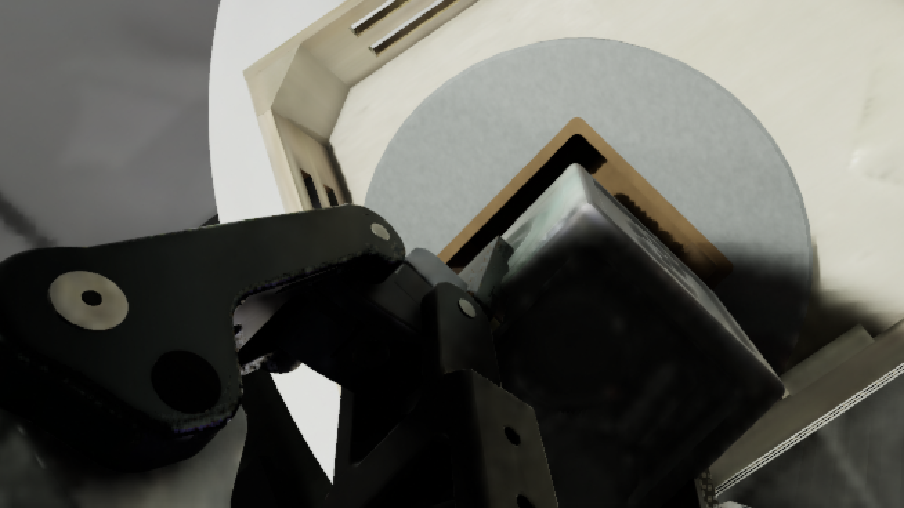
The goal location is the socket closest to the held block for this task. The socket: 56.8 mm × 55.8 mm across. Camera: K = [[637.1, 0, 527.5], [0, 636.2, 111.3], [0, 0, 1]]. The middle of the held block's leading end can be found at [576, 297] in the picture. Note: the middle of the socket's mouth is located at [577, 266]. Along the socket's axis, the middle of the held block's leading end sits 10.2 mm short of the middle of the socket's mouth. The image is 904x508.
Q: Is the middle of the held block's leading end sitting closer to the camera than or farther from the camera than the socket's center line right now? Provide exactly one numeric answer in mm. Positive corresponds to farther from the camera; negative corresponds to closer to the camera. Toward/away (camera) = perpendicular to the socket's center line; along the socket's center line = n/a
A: +4.8

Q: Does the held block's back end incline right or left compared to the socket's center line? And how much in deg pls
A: 4° right

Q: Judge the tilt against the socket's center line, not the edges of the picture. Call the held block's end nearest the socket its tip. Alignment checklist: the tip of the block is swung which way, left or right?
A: left

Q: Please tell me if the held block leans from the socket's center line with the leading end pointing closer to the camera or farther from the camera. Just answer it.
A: farther

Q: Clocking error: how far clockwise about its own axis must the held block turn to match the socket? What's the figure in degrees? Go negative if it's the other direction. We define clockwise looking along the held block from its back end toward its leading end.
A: 0
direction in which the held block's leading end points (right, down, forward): [0.03, -0.06, 1.00]
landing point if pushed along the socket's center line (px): [577, 282]
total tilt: 5°
